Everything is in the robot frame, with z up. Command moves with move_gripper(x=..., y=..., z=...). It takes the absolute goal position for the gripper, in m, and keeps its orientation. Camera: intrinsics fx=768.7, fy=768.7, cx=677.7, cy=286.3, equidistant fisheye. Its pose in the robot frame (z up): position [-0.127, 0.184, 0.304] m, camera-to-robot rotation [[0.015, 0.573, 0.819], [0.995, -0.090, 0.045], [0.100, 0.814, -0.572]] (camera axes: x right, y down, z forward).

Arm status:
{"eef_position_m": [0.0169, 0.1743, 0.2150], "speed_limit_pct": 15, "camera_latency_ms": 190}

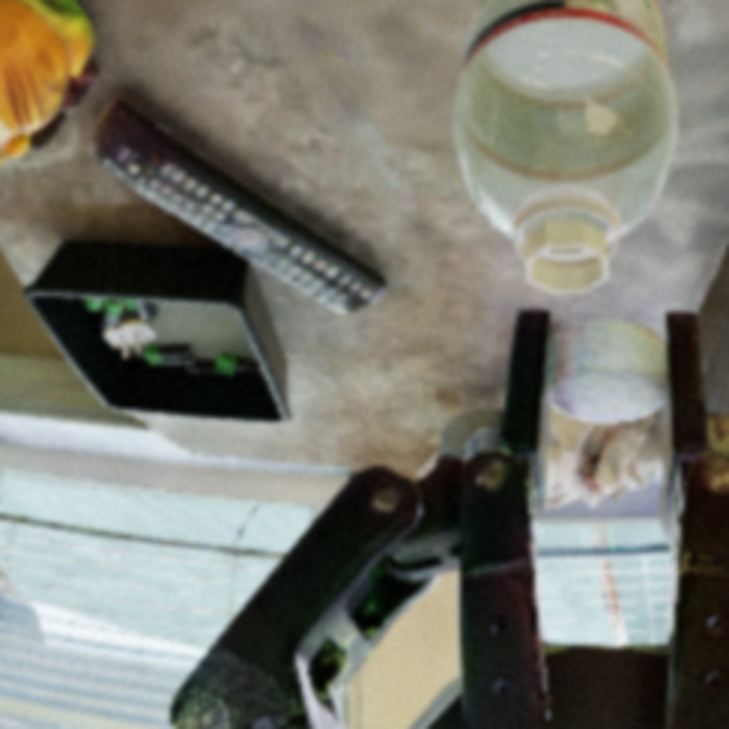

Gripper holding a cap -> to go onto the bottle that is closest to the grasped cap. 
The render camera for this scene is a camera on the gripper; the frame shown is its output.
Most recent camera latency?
190 ms

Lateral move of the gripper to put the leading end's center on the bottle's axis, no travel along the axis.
move_gripper(x=0.0261, y=0.1654, z=0.2150)
